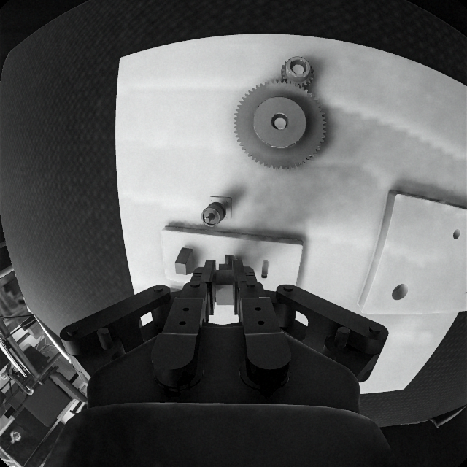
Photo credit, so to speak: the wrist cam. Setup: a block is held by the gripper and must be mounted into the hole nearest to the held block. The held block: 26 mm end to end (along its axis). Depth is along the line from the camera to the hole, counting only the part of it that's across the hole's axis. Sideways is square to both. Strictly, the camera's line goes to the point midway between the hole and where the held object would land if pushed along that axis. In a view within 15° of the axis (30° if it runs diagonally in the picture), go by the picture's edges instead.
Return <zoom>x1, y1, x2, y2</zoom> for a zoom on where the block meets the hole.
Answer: <zoom>170, 210, 270, 310</zoom>
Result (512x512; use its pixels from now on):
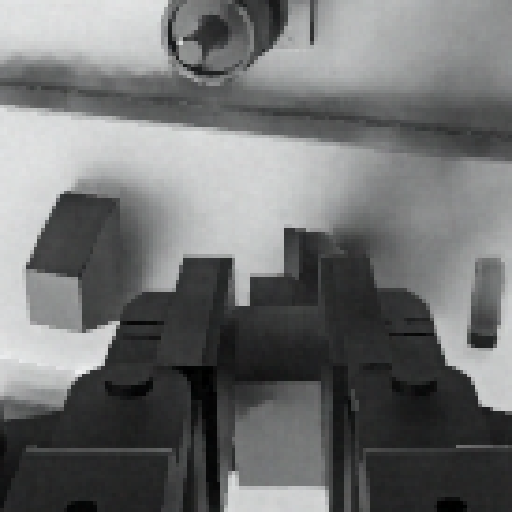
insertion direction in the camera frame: [0.21, -0.35, 0.92]
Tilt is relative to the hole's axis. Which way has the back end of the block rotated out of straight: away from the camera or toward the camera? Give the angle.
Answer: Away from the camera, 4°
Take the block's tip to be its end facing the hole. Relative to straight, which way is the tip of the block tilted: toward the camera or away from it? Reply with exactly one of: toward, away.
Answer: toward
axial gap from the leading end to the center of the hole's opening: 0.0062 m
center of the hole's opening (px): (314, 284)
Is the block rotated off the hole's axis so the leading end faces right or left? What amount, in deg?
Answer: left, 16°
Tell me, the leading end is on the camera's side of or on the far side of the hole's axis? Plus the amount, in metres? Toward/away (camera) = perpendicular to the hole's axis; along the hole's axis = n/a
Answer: far side, 0.0043 m
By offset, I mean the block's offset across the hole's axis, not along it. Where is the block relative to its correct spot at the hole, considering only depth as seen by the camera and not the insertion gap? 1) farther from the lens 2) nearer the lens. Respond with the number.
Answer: 1
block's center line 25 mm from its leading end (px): (279, 432)
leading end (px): (279, 316)
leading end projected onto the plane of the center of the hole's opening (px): (288, 297)
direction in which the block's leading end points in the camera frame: [-0.03, -0.50, 0.86]
